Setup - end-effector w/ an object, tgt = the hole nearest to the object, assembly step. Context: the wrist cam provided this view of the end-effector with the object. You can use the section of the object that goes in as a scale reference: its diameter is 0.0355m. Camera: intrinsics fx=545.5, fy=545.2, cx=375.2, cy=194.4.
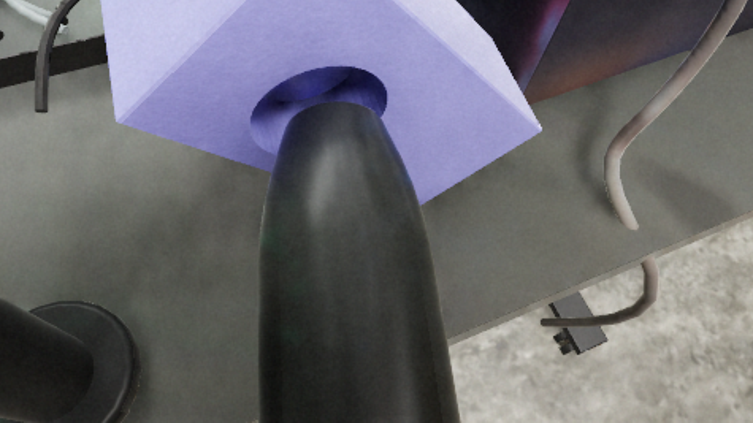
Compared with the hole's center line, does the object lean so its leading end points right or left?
Right
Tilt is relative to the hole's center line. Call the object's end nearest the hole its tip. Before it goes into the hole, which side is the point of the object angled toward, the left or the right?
It's angled toward the right.
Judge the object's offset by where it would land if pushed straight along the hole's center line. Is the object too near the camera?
Yes
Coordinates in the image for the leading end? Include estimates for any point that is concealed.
[334, 127]
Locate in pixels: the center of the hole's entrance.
[320, 116]
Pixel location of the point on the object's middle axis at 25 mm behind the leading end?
[342, 215]
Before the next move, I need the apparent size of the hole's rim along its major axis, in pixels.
143
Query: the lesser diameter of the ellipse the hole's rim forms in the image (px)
84
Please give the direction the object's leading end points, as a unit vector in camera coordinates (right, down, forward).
[-0.11, -0.88, 0.46]
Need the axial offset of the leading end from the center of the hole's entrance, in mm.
8
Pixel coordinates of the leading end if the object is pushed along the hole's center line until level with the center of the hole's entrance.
[326, 103]
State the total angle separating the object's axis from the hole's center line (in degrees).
12
